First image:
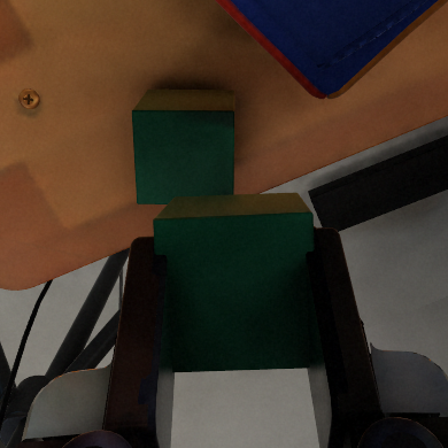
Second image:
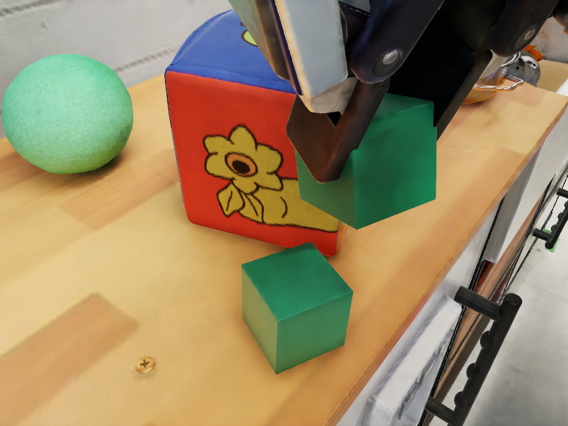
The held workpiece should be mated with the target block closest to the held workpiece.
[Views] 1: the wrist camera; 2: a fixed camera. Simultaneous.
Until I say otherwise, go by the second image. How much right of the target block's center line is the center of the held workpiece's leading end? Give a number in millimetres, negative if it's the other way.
19.4
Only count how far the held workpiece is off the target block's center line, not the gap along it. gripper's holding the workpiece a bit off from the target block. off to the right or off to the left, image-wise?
to the right
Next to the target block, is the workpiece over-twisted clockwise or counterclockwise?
counterclockwise
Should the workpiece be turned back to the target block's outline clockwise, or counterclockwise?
clockwise
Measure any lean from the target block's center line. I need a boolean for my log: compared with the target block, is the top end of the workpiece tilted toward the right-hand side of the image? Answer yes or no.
no
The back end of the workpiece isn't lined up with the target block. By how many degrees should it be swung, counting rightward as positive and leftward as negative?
+10°
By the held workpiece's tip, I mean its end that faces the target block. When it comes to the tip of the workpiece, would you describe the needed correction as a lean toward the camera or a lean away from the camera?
Away
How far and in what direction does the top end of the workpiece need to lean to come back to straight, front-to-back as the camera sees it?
12° toward the camera
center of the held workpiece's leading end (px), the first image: [238, 255]
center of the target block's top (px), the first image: [184, 159]
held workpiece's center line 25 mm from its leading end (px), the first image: [236, 287]
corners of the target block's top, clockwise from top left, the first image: [130, 109], [234, 110], [234, 205], [136, 205]
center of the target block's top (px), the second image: [296, 277]
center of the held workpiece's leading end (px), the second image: [365, 199]
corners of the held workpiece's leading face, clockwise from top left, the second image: [299, 199], [372, 174], [436, 199], [356, 230]
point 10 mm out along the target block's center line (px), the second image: [297, 256]
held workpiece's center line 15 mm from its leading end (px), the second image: [363, 152]
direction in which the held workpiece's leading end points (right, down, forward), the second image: [0.11, 0.90, 0.42]
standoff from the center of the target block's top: 36.3 mm
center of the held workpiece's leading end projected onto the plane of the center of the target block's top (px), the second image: [351, 283]
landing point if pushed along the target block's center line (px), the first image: [237, 195]
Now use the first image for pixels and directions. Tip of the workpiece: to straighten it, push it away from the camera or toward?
Toward
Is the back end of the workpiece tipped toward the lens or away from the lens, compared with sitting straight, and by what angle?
Toward the lens, 15°
